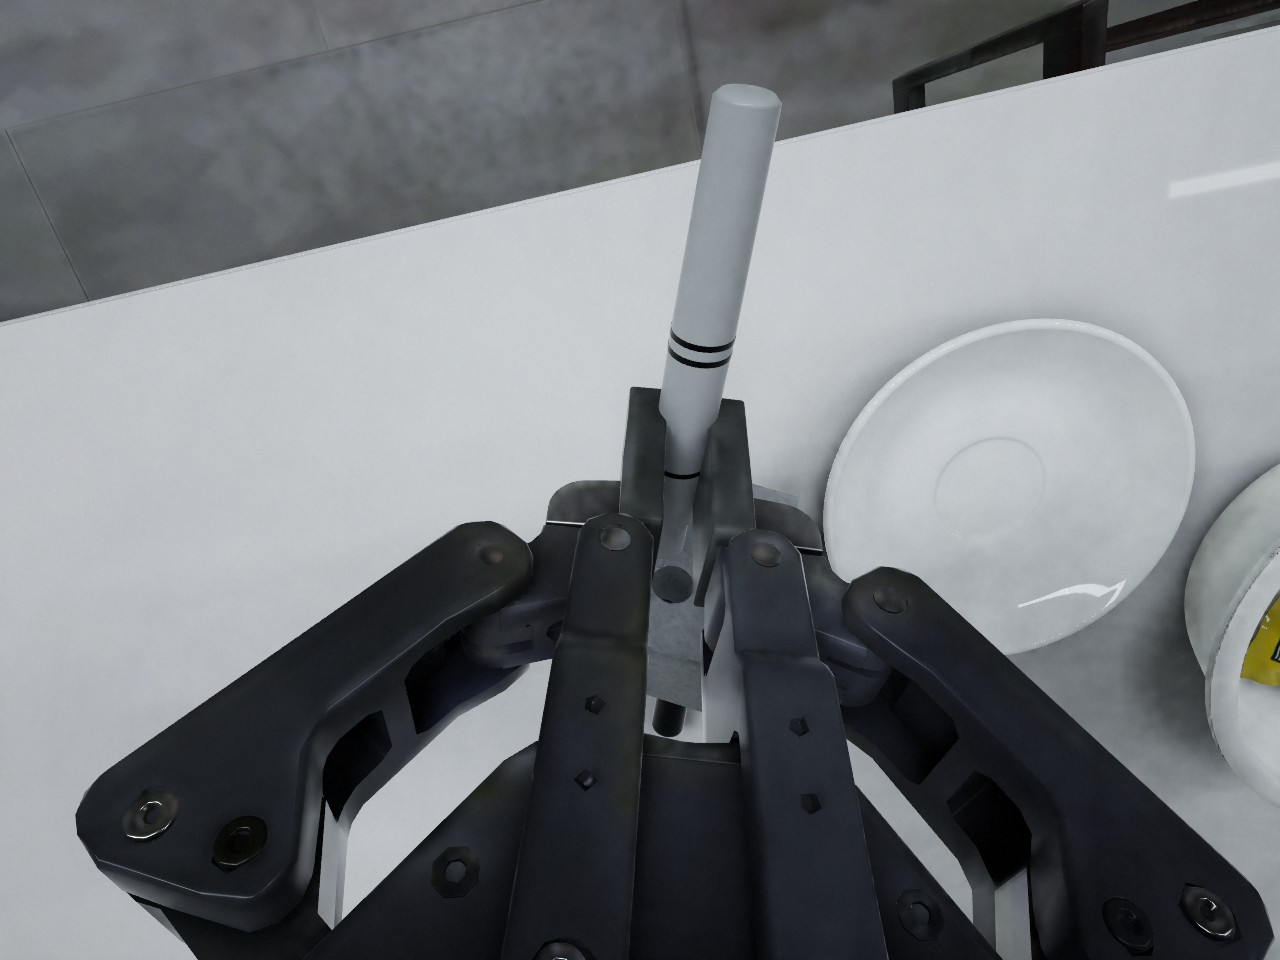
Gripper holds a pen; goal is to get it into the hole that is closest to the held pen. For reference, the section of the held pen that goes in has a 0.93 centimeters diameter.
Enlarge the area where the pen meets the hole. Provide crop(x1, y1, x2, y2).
crop(570, 460, 750, 640)
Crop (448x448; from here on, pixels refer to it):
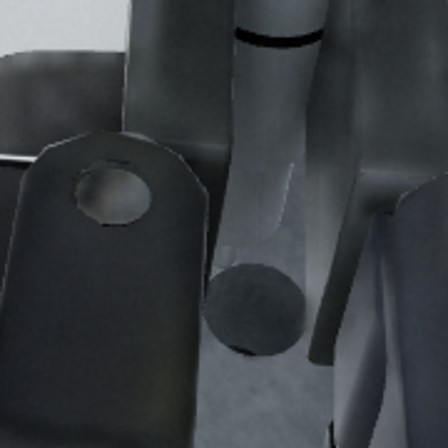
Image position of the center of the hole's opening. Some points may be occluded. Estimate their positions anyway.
(255, 309)
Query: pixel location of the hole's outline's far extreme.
(268, 265)
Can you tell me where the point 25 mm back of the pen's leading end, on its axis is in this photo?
(254, 69)
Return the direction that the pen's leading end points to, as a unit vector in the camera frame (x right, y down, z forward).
[-0.10, 0.74, 0.66]
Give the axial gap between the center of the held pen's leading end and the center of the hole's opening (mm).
6 mm
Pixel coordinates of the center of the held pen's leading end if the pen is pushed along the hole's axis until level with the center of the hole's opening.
(211, 296)
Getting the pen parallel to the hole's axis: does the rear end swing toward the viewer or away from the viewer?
Toward
